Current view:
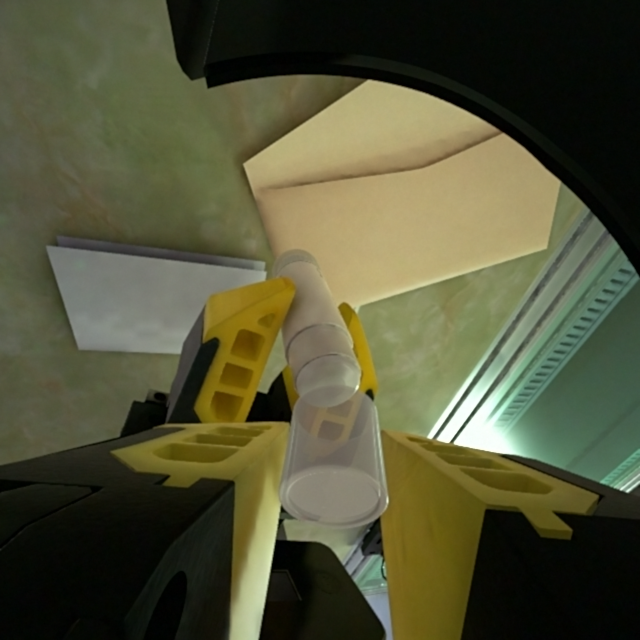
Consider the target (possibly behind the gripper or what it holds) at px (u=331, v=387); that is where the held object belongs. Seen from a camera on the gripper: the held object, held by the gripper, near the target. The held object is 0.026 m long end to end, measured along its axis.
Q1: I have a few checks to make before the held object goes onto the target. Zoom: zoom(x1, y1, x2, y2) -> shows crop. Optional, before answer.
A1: zoom(240, 330, 440, 530)
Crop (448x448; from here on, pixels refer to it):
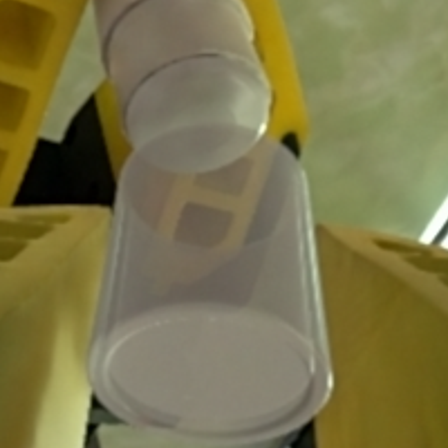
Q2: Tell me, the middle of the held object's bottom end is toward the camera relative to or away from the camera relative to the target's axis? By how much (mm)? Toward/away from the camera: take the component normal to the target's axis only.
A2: away, 3.4 mm
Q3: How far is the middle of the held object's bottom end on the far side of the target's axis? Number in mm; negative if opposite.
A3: +3.4
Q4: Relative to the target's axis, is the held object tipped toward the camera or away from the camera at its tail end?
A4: toward
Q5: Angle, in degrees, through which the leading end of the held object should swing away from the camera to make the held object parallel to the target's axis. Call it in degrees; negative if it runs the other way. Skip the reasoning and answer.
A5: -6
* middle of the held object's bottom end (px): (213, 190)
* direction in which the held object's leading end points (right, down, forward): [0.06, -0.52, 0.85]
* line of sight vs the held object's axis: 48 degrees
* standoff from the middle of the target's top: 7.9 mm
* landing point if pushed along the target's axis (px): (199, 147)
